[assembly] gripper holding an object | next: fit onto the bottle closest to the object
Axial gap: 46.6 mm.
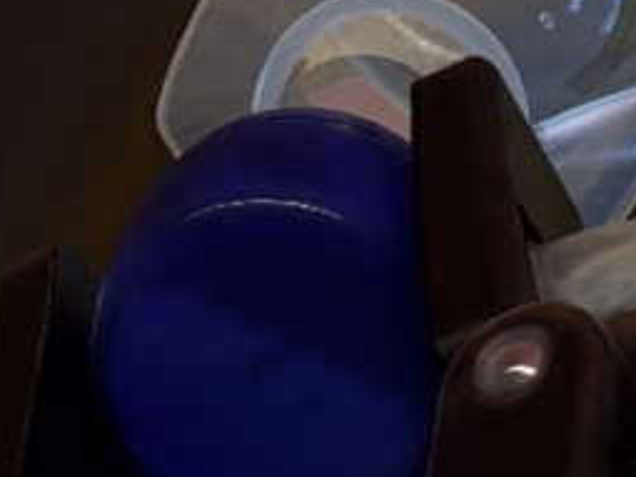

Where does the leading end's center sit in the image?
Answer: (309, 269)
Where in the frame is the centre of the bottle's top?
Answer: (362, 159)
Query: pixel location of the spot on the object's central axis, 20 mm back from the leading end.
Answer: (275, 368)
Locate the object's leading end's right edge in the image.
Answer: (483, 272)
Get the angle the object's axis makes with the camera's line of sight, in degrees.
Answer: 23.0°
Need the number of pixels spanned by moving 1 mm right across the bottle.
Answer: 9.0
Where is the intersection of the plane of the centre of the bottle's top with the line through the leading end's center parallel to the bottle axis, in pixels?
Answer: (391, 161)
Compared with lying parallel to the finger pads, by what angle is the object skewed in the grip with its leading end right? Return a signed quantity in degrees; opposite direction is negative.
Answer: -0.3
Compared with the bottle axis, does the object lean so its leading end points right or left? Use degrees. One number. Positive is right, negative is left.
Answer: -3.6
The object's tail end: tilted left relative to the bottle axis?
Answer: no
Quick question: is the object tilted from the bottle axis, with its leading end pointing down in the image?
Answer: no
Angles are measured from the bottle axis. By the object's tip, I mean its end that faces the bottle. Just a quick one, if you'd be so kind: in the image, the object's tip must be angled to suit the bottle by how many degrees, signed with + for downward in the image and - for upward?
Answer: +7.3°
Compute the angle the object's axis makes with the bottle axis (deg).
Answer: 8.1°
